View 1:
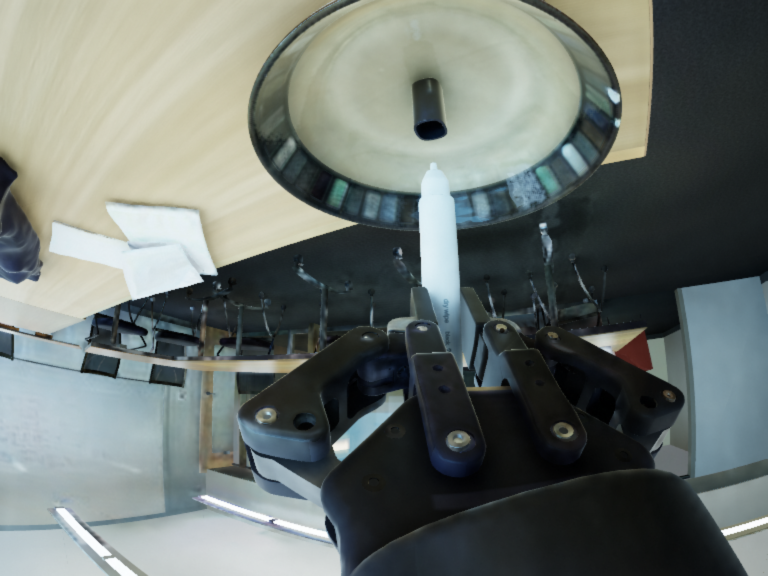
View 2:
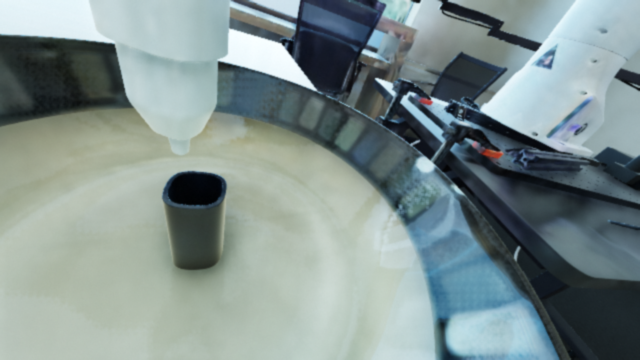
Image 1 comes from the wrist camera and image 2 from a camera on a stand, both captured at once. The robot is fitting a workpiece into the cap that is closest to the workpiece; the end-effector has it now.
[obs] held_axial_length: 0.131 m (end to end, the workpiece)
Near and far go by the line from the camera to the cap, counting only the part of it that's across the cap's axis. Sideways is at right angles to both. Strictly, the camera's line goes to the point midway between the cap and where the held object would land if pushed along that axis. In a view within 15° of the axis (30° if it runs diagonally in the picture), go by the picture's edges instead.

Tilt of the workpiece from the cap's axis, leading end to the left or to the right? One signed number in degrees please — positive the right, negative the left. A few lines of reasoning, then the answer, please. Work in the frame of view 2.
Leading end at (181, 153)
20 mm back along its center line: (173, 71)
If it were straight, that would be at (174, 71)
The difference has a component of 1.2 px to the left
At about 6.03 px/mm, that's 1.2 / 6.03 = 0.2 mm
Its tail end leans asin(0.2 / 20) = 1° that way, so its leading end points to the right
So: +1

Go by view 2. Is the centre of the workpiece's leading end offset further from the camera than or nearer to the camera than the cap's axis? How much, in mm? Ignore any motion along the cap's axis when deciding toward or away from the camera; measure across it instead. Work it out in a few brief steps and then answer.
View 2: leading end at (181, 153), cap at (196, 188)
View 1: leading end at (433, 163), cap at (430, 130)
Let g be the gap along the axis, d the offset away from view 2's camera, and s the offset to the right in view 2
s ≈ -3.4 mm
In view 2 it looks 9.1 mm out along the axis: 0.73 g + 0.68 d + 0.02 s = 9.1
In view 1 it looks 18.3 mm out along the axis: 0.76 g - 0.58 d - 0.31 s = 18.3
Solving: g = 18.1 mm, d = -6.0 mm
So: 6.0 mm nearer
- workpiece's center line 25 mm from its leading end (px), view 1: (436, 202)
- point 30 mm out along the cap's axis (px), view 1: (434, 173)
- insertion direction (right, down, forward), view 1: [0.00, -0.96, 0.29]
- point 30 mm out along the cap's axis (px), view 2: (193, 99)
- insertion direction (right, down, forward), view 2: [-0.30, 0.75, 0.59]
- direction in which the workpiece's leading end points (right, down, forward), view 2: [-0.29, 0.75, 0.60]
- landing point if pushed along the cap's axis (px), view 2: (184, 203)
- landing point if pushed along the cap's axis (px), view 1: (431, 138)

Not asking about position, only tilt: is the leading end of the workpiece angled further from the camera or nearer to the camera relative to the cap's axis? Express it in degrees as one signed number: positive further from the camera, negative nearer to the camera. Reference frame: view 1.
-1
